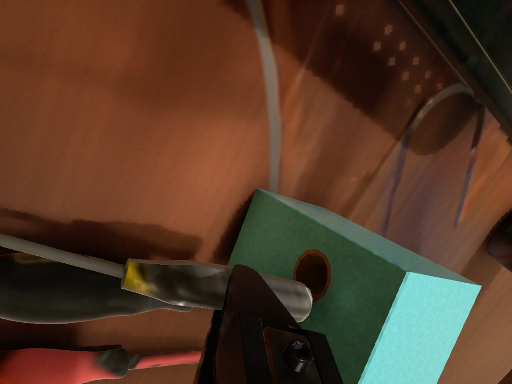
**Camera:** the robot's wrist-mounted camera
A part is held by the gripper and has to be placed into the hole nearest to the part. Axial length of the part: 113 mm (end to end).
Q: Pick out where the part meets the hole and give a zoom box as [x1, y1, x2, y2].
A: [190, 154, 420, 384]
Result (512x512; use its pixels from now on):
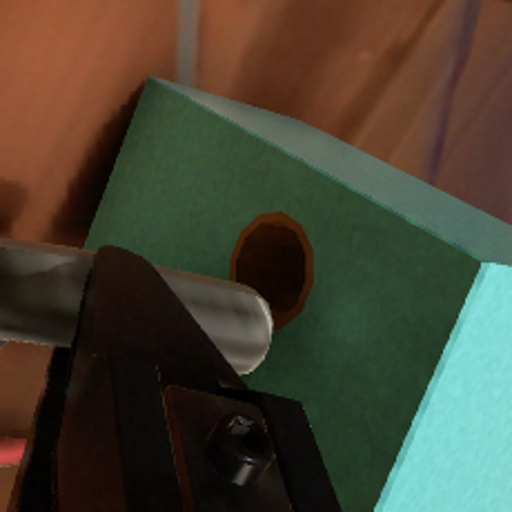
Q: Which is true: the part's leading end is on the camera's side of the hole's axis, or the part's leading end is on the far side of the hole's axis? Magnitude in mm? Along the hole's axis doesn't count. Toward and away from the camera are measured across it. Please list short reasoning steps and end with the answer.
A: Leading end at (255, 333), hole at (269, 269)
Gap along the axis ≈ 8.3 mm
Pushed straight in, it lands at (296, 337)
Its miss has a component of 31.8 px towards the camera
Scale that way ≈ 4.93 px/mm
Offset = 31.8 / 4.93 = 6.5 mm
Answer: 6.5 mm to the camera's side
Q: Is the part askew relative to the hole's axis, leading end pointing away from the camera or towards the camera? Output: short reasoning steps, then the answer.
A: If it were straight, the part would be seen about 45° from end-on
It's seen about 57° from end-on
Its rear end leans 57 - 45 = 12° away from the camera, so its leading end points towards the camera
Answer: Towards
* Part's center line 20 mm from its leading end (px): (129, 308)
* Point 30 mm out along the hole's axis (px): (113, 247)
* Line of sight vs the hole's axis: 44°
